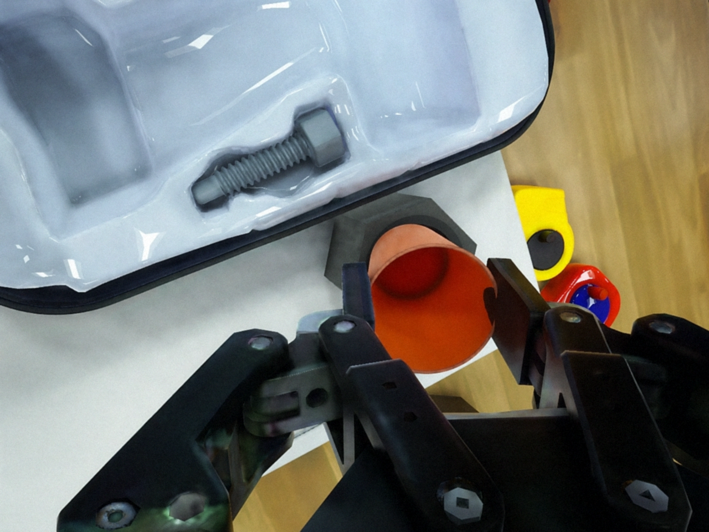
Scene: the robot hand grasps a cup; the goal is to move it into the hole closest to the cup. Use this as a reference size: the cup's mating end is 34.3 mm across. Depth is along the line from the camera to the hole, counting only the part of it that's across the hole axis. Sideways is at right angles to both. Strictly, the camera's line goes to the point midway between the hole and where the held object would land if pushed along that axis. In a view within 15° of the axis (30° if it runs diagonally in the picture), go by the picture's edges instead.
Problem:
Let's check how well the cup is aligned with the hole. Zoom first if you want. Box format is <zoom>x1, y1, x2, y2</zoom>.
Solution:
<zoom>310, 110, 590, 390</zoom>
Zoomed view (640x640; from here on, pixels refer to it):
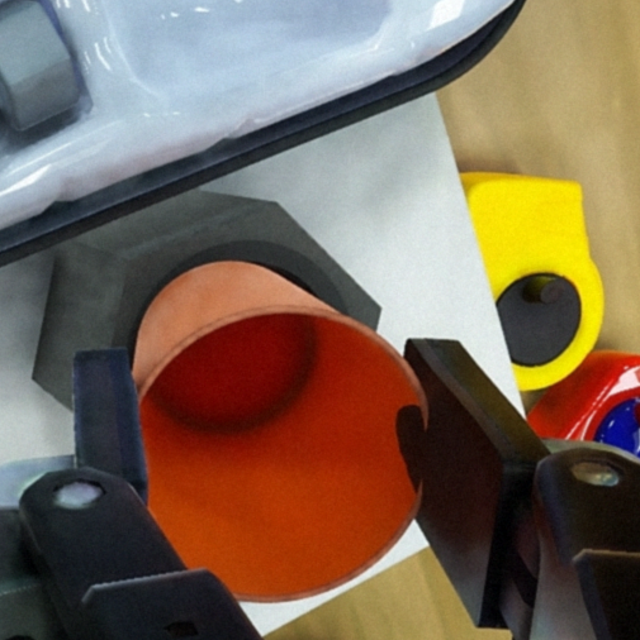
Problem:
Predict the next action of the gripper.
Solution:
Swing the cup's back end 12° toward the top of the picture and 12° to the far side, pivoting on its leading end. Move the cup 1.7 mm toward the bottom of the picture and 7.7 mm to the far side. Then push it straight in.
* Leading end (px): (225, 347)
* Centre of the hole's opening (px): (242, 365)
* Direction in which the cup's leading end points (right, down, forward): [-0.04, -0.29, 0.96]
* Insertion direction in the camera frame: [-0.31, -0.18, 0.93]
